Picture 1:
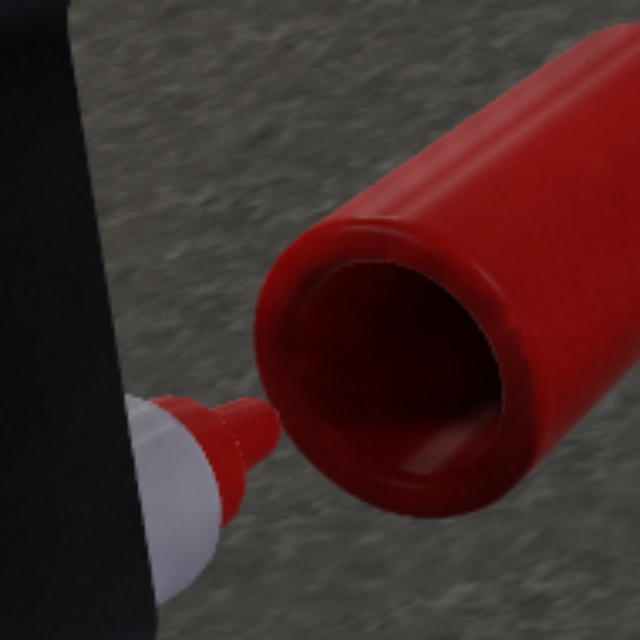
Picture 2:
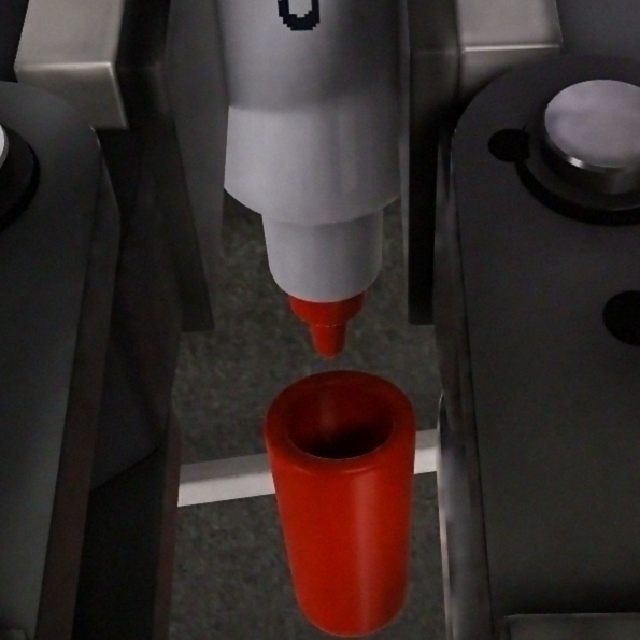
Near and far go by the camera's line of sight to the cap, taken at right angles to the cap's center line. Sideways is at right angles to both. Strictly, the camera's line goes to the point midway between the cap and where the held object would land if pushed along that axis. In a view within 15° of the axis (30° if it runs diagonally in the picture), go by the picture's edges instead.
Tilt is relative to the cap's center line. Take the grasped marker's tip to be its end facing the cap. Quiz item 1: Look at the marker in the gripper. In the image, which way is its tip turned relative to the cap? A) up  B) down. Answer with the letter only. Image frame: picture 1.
B
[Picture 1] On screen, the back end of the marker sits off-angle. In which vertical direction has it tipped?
Up
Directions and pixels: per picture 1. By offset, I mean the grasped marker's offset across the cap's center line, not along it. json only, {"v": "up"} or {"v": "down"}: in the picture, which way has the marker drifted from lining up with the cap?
{"v": "up"}
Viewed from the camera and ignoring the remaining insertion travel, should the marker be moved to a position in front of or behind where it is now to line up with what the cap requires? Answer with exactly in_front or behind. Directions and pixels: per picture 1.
behind
